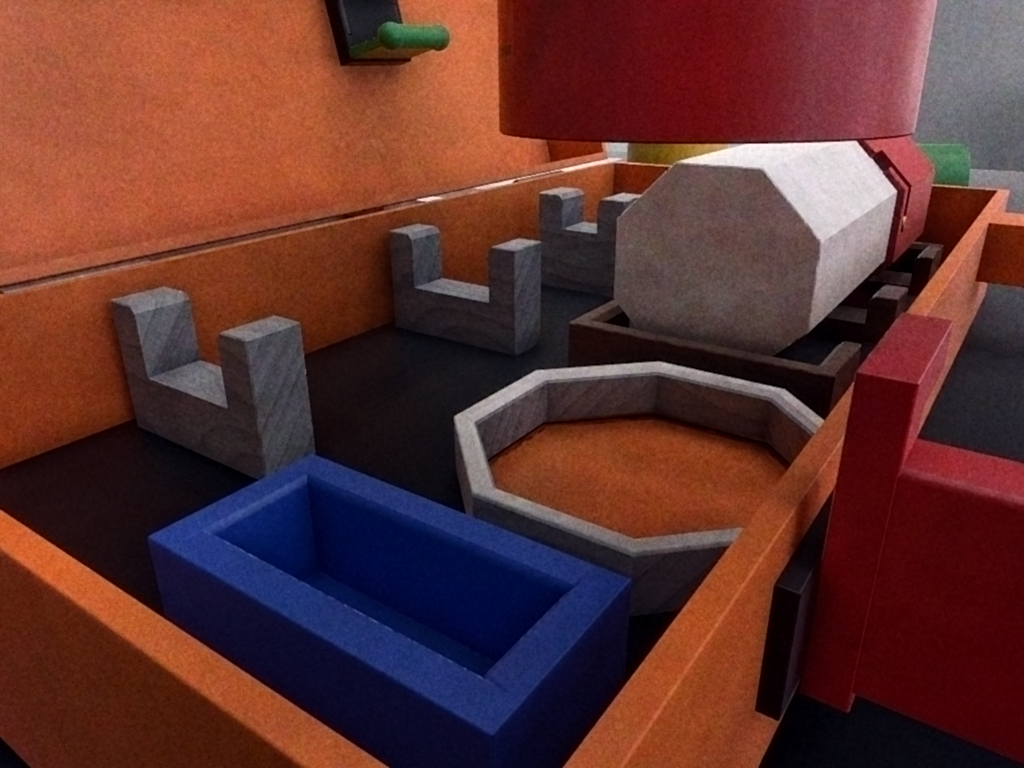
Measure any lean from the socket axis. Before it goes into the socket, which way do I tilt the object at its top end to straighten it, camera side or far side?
Camera side

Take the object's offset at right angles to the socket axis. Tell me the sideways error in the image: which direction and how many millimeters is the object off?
Right, 3.5 mm

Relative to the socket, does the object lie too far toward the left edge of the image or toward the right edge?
It lies too far toward the right edge.

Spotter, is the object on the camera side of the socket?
Yes

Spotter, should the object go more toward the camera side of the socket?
No
